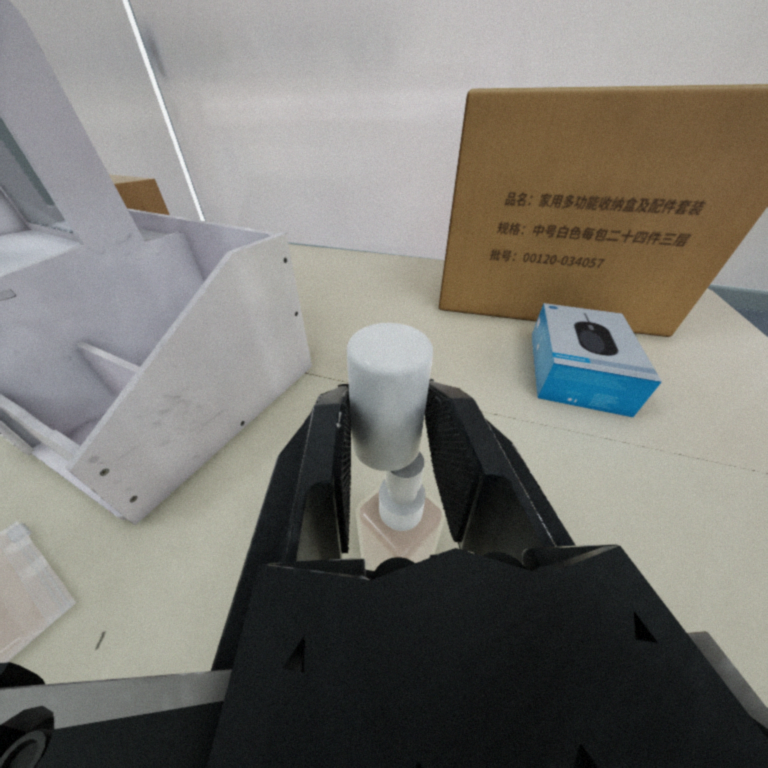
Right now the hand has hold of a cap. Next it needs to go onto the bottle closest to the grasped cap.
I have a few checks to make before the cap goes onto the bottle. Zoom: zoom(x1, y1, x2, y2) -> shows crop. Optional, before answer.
zoom(280, 320, 490, 530)
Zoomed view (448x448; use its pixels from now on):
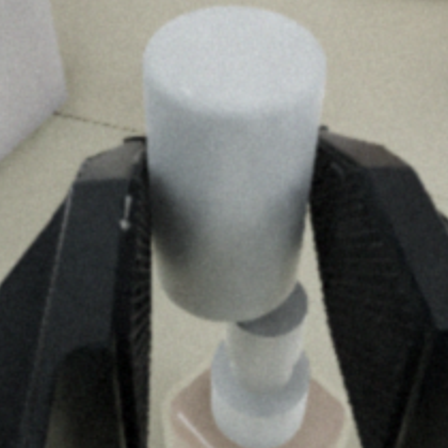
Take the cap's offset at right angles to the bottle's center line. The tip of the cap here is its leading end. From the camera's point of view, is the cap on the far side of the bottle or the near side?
The far side
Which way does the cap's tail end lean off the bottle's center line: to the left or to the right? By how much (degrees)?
right, 1 degree
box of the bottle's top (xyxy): [225, 263, 309, 334]
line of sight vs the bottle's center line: 35 degrees
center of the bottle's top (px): (267, 297)
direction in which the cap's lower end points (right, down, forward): [-0.02, 0.75, 0.66]
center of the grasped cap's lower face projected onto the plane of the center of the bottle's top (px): (226, 288)
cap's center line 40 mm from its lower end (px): (234, 63)
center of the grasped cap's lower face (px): (226, 261)
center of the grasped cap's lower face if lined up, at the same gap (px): (269, 270)
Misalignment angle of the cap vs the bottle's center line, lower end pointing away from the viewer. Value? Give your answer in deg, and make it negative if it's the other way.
0
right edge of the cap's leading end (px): (298, 266)
